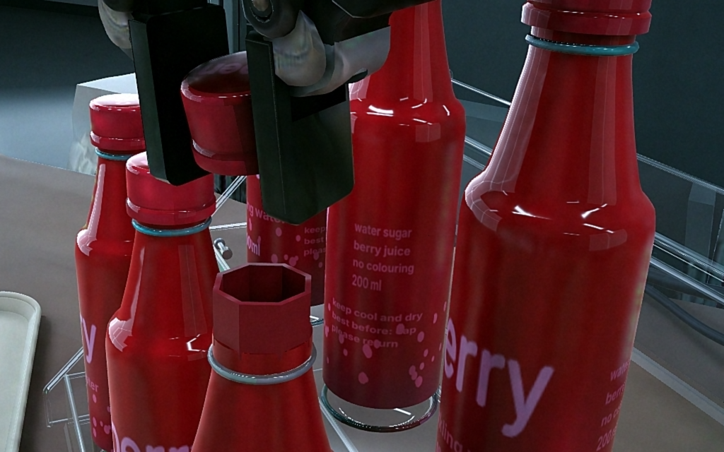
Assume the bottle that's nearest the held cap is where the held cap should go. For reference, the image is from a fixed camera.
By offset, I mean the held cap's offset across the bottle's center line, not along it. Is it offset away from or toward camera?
Away
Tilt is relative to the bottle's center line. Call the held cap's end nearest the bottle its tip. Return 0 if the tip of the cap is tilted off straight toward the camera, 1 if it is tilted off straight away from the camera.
1
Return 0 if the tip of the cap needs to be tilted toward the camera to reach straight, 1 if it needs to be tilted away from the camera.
0
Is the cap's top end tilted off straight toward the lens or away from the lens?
Toward the lens, 9 degrees.
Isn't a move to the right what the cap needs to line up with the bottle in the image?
Yes
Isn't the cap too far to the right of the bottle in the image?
No
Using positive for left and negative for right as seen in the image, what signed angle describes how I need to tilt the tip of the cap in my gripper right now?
11°
